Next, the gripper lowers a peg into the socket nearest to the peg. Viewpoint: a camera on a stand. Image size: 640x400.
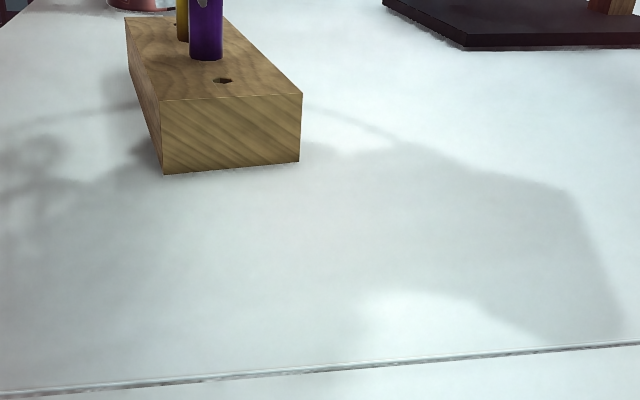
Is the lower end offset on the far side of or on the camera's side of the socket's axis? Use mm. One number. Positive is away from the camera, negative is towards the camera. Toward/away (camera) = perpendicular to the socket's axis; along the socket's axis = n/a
4.6
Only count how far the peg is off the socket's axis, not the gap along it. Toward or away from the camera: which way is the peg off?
Away from the camera
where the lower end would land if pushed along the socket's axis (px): (205,75)
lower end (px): (203,7)
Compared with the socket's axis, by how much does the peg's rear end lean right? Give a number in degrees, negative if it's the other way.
-9
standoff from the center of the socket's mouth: 21.6 mm
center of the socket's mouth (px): (222,80)
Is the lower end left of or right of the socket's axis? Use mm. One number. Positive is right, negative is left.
-5.3
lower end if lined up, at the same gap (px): (221,10)
